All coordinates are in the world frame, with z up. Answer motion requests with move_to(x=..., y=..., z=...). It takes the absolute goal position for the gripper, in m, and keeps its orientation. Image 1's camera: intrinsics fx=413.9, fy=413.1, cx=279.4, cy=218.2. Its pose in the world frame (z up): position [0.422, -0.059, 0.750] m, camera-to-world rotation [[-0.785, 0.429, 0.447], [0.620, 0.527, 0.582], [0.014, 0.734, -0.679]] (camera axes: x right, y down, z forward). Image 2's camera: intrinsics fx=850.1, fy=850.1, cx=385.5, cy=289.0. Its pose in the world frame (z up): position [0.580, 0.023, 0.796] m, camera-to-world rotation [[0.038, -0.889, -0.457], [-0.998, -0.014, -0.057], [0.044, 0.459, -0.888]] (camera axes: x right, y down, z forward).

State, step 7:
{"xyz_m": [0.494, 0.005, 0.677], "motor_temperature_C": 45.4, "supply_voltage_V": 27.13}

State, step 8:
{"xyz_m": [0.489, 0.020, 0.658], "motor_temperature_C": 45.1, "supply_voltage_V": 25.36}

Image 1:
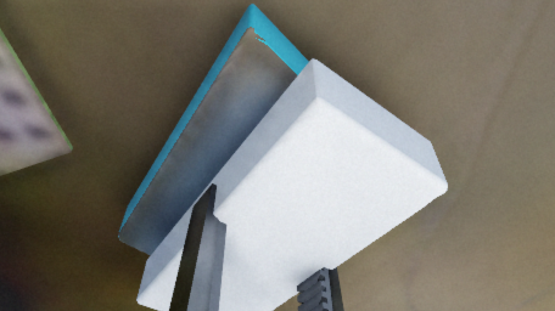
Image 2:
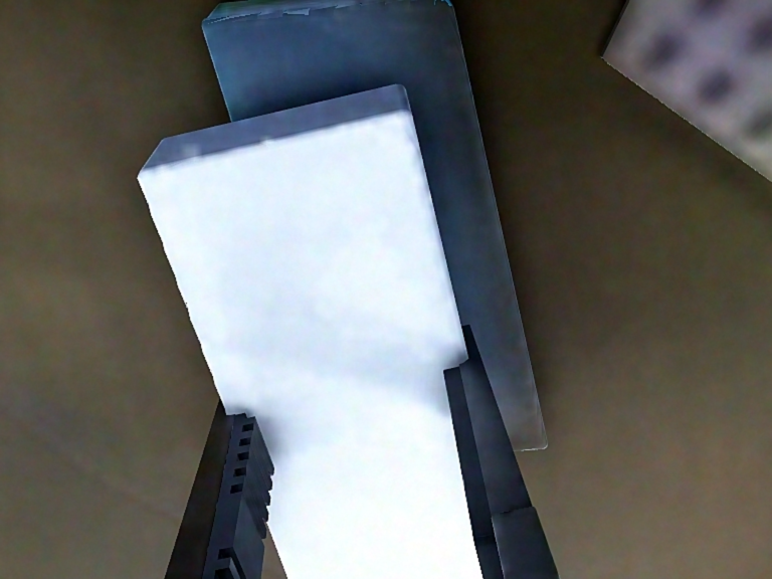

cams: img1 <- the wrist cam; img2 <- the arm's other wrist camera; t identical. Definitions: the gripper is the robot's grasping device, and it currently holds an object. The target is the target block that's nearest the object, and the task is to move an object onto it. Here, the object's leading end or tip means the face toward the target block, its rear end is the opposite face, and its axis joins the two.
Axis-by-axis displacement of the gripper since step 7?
[-0.005, 0.015, -0.019]
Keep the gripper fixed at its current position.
move_to(x=0.489, y=0.020, z=0.658)
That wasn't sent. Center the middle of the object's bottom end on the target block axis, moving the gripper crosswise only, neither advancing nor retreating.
move_to(x=0.505, y=0.011, z=0.658)
